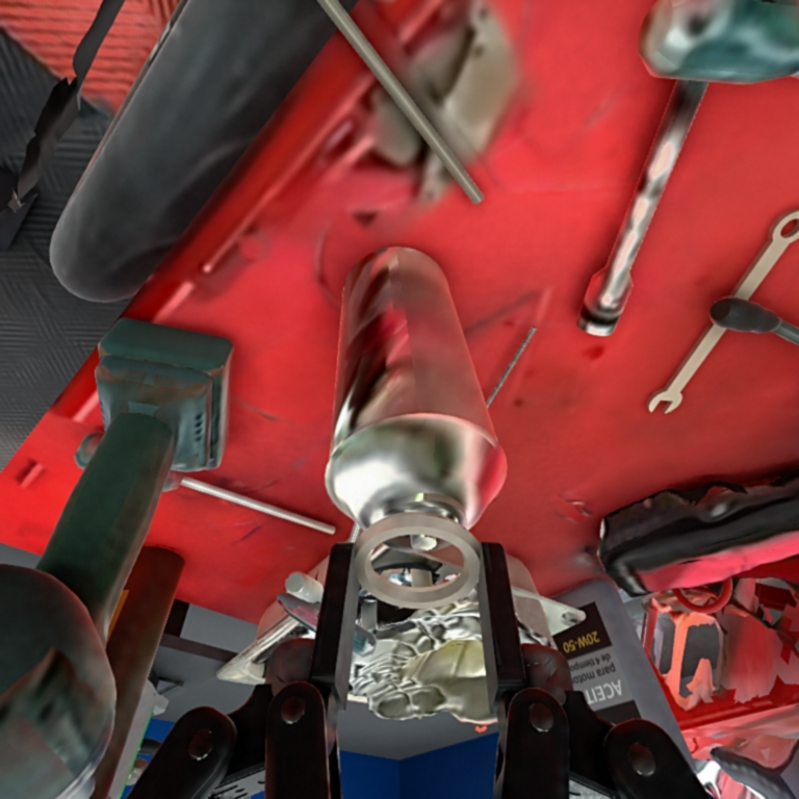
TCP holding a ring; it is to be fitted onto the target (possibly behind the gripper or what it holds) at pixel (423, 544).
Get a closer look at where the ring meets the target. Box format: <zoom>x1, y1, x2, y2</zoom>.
<zoom>300, 460, 510, 670</zoom>
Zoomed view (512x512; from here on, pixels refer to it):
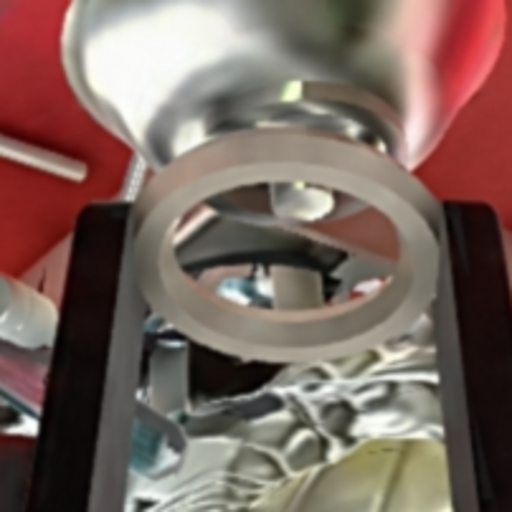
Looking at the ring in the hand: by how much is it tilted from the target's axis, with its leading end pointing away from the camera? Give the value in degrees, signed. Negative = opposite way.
9
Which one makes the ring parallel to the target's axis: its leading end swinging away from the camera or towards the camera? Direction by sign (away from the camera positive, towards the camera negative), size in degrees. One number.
-9
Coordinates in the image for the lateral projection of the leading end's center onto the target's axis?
[305, 230]
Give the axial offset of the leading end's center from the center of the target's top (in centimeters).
0.4 cm
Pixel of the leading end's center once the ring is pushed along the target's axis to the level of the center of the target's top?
[283, 207]
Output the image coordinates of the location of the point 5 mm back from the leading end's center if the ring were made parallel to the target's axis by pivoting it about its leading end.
[290, 269]
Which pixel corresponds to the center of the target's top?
[302, 205]
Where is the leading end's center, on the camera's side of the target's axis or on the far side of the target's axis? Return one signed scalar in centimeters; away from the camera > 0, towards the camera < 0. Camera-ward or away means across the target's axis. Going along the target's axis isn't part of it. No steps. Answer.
0.0
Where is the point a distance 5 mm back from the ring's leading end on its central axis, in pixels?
[286, 266]
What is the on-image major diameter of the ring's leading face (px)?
311 px
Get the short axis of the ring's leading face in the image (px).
207 px
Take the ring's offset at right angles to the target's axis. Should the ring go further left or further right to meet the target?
right
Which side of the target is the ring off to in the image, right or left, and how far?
Left, 2 mm
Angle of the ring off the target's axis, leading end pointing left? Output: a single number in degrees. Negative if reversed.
-5
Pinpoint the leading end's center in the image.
[286, 233]
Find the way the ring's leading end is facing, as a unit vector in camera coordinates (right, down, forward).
[0.05, -0.52, 0.85]
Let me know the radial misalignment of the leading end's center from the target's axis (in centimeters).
0.2 cm
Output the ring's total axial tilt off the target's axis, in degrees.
11 deg
